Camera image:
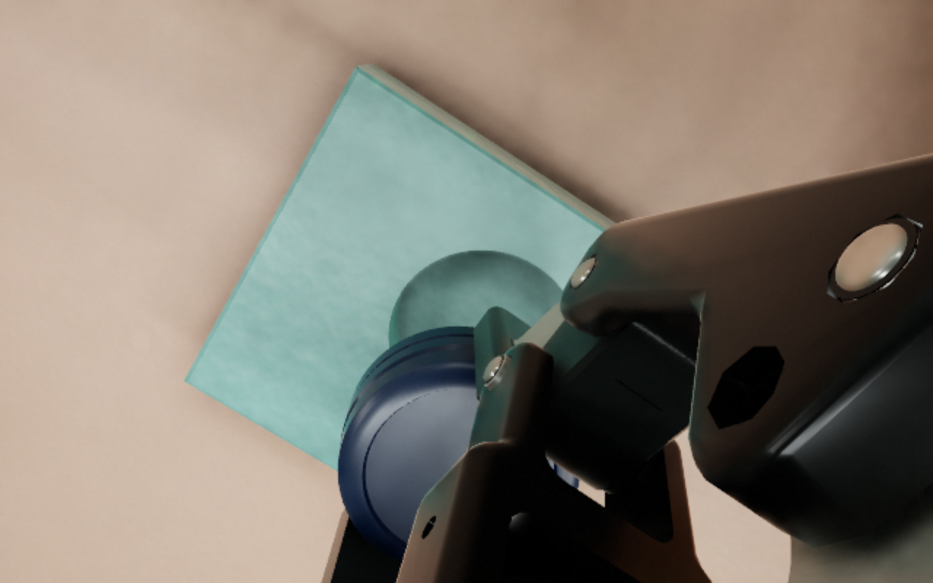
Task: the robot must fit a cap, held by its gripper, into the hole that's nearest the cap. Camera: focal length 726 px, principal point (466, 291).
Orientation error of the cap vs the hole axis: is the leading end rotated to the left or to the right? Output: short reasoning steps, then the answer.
Leading end at (456, 427)
10 mm back along its center line: (458, 451)
If it were straight, that would be at (451, 452)
The difference has a component of 6.6 px to the right
At about 5.12 px/mm, that's 6.6 / 5.12 = 1.3 mm
Its back end leans asin(1.3 / 10) = 7° that way, so its leading end points to the left
So: left

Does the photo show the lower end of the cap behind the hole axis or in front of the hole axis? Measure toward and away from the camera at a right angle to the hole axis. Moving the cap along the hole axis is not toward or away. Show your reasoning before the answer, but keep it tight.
Leading end at (456, 427), hole at (483, 342)
Gap along the axis ≈ 30.1 mm
Pushed straight in, it lands at (469, 366)
Its miss has a component of 26.3 px away from the viewer
Scale that way ≈ 3.72 px/mm
Offset = 26.3 / 3.72 = 7.1 mm
So: behind

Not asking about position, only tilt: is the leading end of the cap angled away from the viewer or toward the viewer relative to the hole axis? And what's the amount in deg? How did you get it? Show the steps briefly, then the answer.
Leading end at (456, 427)
10 mm back along its center line: (458, 451)
If it were straight, that would be at (451, 452)
The difference has a component of 2.8 px toward the viewer
At about 4.45 px/mm, that's 2.8 / 4.45 = 0.6 mm
Its back end leans asin(0.6 / 10) = 3° that way, so its leading end points away from the viewer
So: away, 3°

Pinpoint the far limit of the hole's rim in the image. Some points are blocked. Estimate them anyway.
(466, 425)

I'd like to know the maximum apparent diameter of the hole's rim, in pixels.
192 px

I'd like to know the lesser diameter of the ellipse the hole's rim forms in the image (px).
175 px

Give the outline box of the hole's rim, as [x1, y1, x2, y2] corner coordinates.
[388, 250, 579, 427]

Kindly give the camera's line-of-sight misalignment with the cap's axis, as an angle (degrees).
27°

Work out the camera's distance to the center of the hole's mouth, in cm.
17.8 cm

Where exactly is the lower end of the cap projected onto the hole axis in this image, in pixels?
(472, 399)
